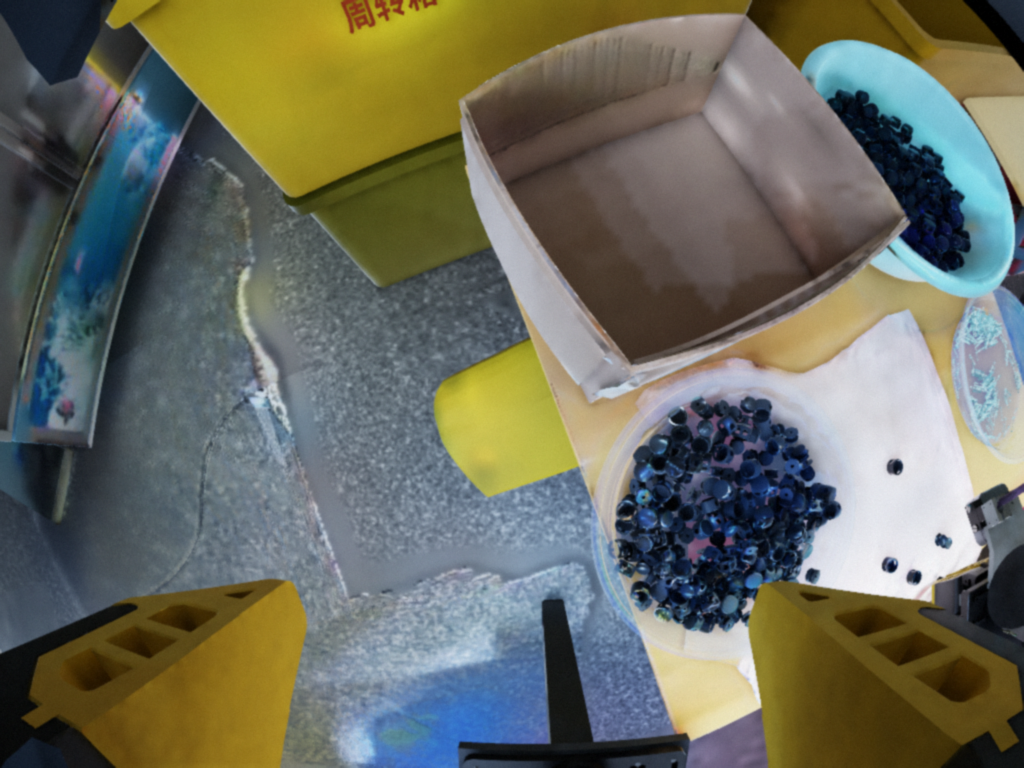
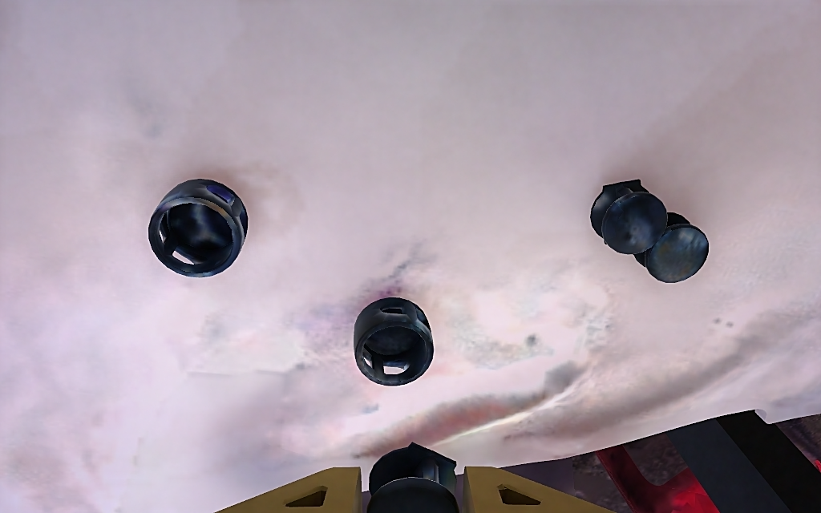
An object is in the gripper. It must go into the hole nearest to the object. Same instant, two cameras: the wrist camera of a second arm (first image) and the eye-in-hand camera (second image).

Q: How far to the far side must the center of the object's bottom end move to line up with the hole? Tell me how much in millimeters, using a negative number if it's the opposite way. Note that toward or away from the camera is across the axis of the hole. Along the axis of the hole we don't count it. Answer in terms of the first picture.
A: 1

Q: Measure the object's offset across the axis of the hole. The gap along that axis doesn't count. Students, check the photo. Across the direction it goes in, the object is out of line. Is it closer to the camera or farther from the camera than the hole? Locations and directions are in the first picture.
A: Closer

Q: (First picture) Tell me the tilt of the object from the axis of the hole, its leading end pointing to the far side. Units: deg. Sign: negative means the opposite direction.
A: 5

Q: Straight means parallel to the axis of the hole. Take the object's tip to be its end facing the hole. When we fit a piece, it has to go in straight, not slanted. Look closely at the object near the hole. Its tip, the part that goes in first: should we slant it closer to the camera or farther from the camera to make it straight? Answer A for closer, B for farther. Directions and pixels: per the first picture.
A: A

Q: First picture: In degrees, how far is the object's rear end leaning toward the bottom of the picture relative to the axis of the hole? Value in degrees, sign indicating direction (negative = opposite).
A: 1
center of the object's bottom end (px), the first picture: (939,582)
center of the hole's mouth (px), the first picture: (917,578)
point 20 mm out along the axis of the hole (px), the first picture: (929,581)
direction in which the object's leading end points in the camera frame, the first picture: [0.14, 0.15, 0.98]
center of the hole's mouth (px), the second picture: (394,355)
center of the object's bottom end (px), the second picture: (412,480)
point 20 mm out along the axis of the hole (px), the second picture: (403,421)
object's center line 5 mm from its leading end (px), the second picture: (412,506)
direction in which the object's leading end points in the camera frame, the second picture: [0.00, -0.41, 0.91]
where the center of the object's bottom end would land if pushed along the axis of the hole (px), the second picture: (394,348)
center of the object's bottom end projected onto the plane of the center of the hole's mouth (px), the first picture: (917,576)

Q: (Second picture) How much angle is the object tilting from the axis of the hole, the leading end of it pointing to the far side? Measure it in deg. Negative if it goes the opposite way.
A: 2
